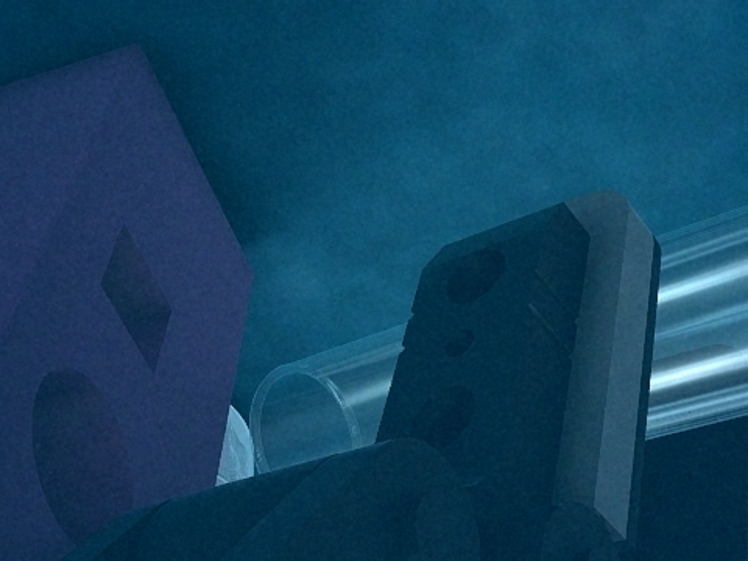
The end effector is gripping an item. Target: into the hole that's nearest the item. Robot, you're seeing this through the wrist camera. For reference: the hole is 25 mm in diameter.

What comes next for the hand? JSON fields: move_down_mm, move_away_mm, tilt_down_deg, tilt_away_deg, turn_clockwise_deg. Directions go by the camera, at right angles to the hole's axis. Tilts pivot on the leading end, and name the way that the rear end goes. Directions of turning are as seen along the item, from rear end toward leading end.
{"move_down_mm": -5.2, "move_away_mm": 0.3, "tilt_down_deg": 1, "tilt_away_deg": 24, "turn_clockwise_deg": 0}
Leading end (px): [305, 442]
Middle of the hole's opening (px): [86, 460]
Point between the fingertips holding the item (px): [611, 363]
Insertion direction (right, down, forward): [-0.96, 0.27, 0.11]
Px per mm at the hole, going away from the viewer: 3.7
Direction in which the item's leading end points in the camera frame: [-0.81, 0.29, 0.50]
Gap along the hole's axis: 28.8 mm
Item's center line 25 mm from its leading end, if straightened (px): [495, 389]
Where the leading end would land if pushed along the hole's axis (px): [94, 500]
